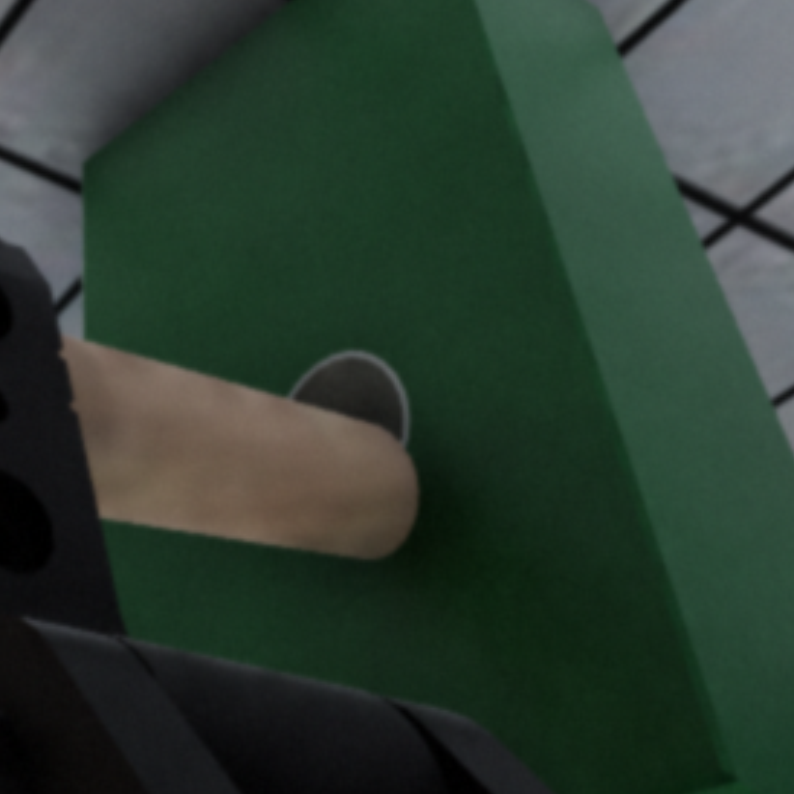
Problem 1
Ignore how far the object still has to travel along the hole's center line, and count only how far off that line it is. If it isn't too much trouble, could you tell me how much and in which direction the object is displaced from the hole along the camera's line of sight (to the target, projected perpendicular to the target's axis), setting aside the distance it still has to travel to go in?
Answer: 10.9 mm toward the camera
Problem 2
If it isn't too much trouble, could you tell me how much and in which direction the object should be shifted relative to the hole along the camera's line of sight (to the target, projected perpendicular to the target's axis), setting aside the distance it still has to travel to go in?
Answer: 10.9 mm away from the camera
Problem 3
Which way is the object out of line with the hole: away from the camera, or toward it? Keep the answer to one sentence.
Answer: It is out of line toward the camera.
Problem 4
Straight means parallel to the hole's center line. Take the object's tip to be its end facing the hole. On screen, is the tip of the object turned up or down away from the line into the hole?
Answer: up
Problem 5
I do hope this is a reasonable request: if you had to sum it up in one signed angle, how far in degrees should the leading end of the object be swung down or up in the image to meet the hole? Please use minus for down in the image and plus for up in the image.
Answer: -12°
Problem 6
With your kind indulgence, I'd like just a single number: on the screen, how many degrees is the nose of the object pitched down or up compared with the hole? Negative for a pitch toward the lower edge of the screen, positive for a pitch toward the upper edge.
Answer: +12°
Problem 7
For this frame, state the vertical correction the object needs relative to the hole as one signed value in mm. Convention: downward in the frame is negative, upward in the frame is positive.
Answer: +3.1 mm
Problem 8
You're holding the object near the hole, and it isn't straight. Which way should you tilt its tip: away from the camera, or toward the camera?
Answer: toward
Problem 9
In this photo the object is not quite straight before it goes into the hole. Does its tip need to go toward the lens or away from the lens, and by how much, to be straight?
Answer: Toward the lens, 5°
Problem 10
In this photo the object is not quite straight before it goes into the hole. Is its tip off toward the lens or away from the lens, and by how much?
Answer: Away from the lens, 5°
